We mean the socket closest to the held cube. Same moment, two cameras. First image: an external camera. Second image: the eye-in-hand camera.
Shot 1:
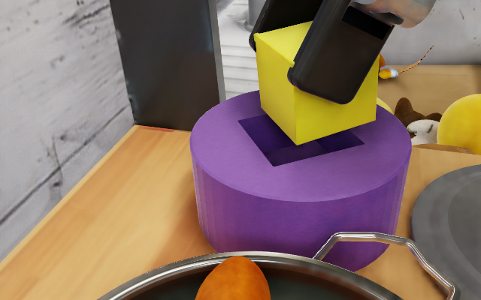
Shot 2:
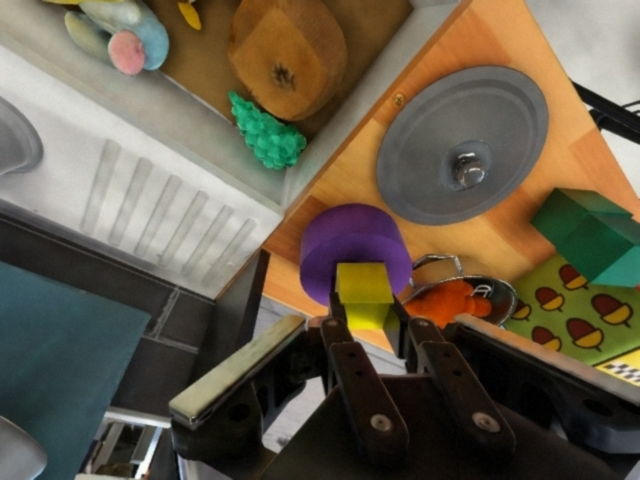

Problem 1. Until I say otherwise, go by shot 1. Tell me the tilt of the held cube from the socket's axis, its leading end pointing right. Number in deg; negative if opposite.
4
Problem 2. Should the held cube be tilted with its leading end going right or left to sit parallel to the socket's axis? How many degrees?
Left, 4 degrees
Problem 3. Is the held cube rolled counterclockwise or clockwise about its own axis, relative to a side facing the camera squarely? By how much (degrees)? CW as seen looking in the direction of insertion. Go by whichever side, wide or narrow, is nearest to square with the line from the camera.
Counterclockwise, 28 degrees
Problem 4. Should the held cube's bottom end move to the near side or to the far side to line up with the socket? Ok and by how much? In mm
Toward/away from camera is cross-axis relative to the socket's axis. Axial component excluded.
Near side, 2.8 mm
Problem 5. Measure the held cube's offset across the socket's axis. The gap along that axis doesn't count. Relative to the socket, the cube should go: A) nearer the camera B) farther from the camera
A
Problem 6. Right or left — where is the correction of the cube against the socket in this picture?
Left
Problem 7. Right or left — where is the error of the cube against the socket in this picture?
Right
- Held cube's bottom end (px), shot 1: x=315, y=113
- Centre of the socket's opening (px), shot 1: x=297, y=131
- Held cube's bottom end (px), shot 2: x=358, y=277
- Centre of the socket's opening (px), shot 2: x=355, y=277
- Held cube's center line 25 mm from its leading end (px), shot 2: x=363, y=311
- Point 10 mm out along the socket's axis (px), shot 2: x=357, y=289
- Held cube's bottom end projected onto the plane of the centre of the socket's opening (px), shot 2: x=357, y=271
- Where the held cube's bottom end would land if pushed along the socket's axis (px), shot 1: x=314, y=128
